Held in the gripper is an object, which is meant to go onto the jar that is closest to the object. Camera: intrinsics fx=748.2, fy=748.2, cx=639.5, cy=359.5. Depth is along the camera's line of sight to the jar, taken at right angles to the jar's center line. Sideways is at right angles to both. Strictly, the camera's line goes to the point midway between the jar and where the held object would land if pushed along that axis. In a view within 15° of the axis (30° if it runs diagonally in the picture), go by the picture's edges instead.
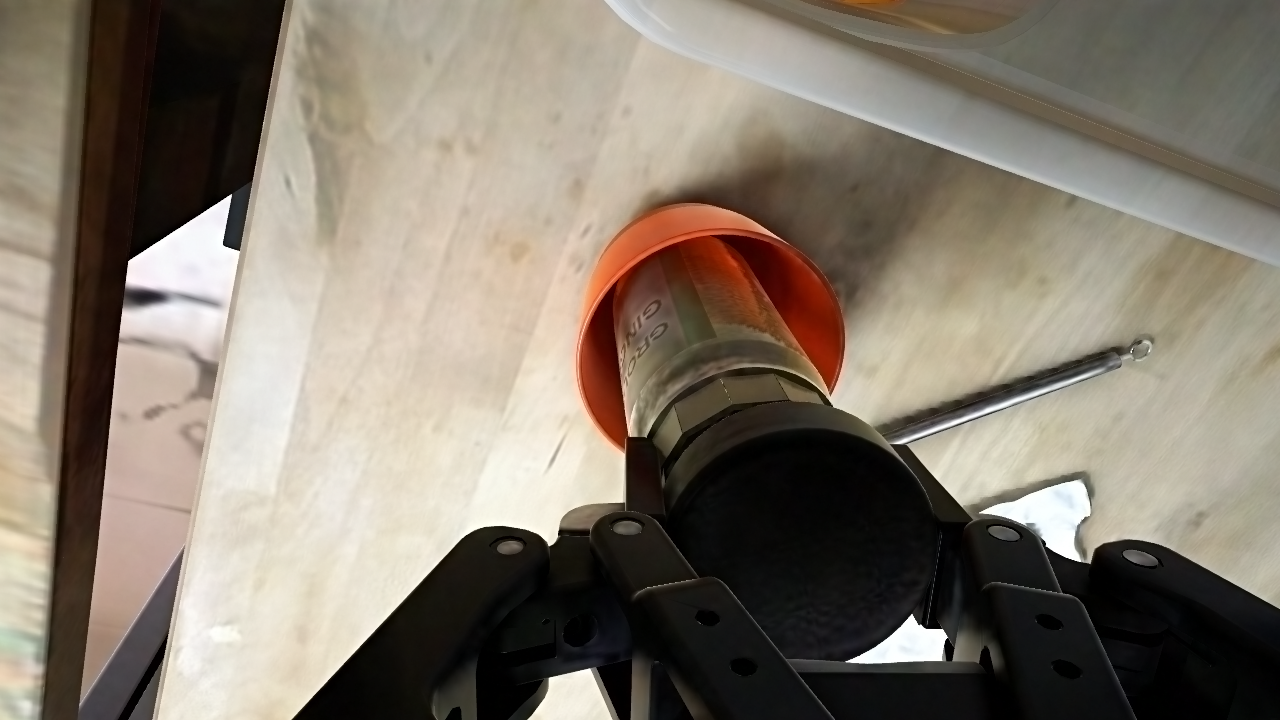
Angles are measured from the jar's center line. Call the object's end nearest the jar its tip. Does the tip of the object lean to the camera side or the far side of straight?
It leans to the far side, by 11°.
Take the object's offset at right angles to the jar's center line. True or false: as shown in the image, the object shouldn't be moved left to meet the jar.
False
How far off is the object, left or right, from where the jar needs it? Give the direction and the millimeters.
3 mm right
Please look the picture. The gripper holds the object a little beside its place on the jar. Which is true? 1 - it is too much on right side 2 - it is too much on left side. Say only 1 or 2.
1
